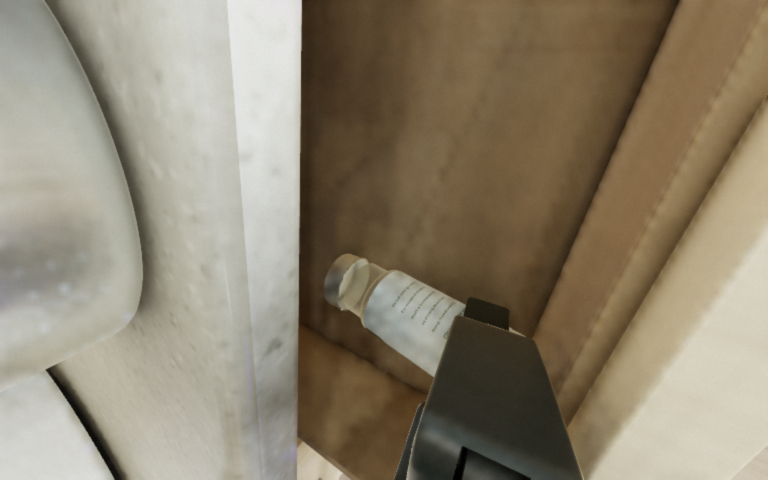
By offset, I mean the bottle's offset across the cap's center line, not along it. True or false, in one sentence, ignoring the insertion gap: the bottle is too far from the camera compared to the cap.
False, it is not too far from the camera.
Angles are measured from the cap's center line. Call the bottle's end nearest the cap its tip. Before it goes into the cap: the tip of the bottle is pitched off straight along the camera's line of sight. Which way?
Away from the lens
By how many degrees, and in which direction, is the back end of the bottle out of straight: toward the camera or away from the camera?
7°, toward the camera
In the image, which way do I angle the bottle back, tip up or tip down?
Tip down
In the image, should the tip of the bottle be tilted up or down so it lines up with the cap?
down
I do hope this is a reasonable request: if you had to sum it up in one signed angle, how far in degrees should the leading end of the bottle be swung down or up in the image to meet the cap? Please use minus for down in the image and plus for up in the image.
-7°
